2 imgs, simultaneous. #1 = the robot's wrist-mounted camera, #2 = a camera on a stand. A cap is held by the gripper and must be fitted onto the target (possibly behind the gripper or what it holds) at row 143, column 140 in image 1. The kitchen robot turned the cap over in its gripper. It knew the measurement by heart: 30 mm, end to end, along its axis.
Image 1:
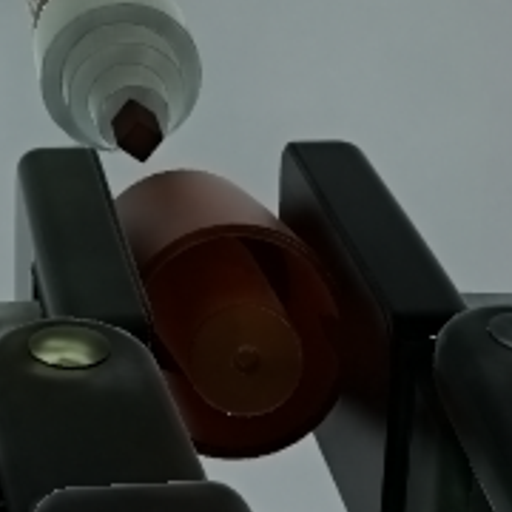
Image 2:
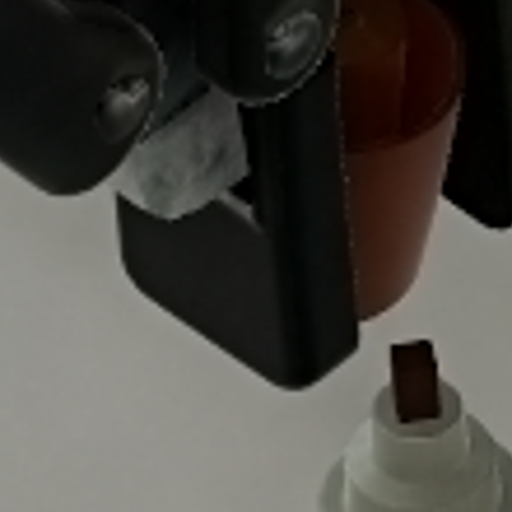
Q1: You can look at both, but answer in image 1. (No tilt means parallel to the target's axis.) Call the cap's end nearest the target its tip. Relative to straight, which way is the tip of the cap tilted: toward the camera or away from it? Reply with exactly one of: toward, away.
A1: away
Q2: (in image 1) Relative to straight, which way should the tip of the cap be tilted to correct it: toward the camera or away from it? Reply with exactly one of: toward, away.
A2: toward
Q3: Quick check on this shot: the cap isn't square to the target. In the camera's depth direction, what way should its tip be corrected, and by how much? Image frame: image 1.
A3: Toward the camera, 12°
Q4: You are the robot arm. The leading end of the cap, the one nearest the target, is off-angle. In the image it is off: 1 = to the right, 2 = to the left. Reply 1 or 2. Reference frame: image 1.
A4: 2
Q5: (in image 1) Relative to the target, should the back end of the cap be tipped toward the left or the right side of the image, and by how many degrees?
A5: Toward the left side, 5 degrees
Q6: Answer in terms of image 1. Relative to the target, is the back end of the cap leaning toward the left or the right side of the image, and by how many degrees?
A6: Toward the right side, 5 degrees
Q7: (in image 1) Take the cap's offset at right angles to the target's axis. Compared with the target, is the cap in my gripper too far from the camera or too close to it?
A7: It's too far from the camera.
